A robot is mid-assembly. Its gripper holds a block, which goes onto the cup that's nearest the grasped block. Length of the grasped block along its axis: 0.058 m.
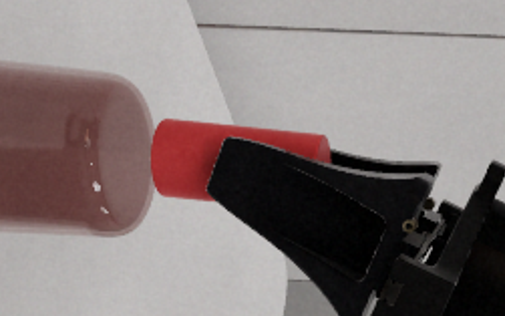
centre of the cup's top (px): (130,158)
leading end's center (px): (164,157)
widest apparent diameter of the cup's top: 150 px
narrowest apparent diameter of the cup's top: 61 px
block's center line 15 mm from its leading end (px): (205,162)
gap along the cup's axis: 17.6 mm
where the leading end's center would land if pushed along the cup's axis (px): (117,154)

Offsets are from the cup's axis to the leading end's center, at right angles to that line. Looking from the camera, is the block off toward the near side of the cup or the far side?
Near side

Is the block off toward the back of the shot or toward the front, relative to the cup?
Toward the front

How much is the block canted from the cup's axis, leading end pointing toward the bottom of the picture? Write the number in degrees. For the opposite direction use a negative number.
-1
